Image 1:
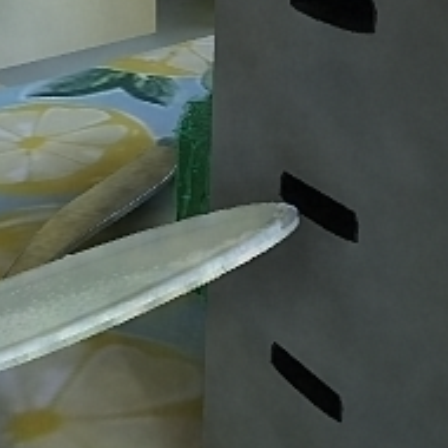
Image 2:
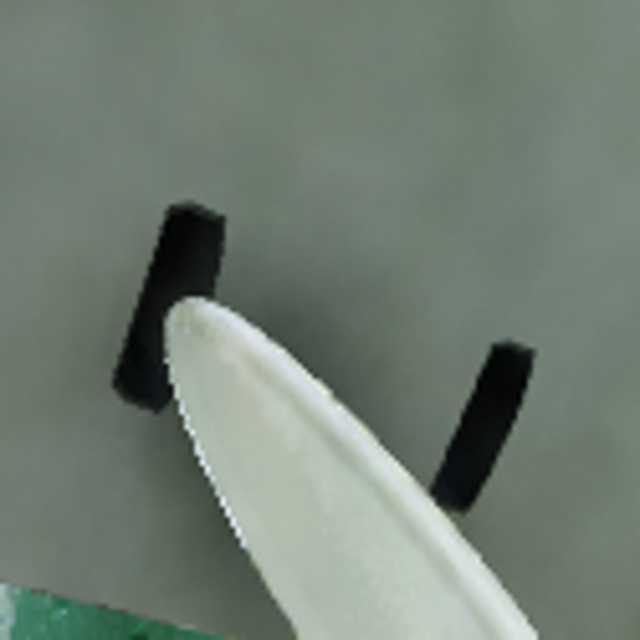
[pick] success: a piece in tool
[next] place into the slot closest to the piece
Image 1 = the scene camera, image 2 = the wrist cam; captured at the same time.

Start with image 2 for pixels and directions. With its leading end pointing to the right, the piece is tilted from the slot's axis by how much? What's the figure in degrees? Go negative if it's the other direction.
-7
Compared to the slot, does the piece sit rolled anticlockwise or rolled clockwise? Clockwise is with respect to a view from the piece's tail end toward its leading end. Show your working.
Across its leading end, its midline runs from (161, 334) to (190, 286)
Matched to the slot, that would run from (164, 335) to (186, 285)
So it's rolled about 8° clockwise
Answer: Clockwise
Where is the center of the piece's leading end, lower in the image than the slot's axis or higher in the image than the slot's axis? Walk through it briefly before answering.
Leading end at (175, 310), slot at (171, 310)
Gap along the axis ≈ 4.4 mm
Pushed straight in, it lands at (162, 291)
Its miss has a component of 20.4 px toward the top of the picture
Scale that way ≈ 13.49 px/mm
Offset = 20.4 / 13.49 = 1.5 mm
Answer: Higher
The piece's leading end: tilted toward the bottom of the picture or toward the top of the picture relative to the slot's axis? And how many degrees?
Up, 17°
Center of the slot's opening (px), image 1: (317, 207)
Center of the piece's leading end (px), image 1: (296, 209)
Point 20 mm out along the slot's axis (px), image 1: (191, 239)
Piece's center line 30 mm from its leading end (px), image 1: (88, 290)
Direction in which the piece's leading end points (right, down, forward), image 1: [0.93, -0.35, 0.06]
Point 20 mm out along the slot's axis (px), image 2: (240, 409)
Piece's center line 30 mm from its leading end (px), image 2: (363, 576)
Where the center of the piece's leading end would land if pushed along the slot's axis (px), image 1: (322, 203)
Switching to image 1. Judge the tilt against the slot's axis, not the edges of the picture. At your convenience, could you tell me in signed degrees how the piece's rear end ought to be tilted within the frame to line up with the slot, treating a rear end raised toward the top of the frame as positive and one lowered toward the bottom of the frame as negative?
+7°
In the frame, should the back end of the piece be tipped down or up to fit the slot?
up
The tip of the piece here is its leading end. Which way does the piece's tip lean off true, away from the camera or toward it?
Toward
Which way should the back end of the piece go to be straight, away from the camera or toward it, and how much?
Toward the camera, 18 degrees.
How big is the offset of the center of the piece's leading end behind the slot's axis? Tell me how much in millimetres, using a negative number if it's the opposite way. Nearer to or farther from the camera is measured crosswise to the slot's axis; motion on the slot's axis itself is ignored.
-1.5
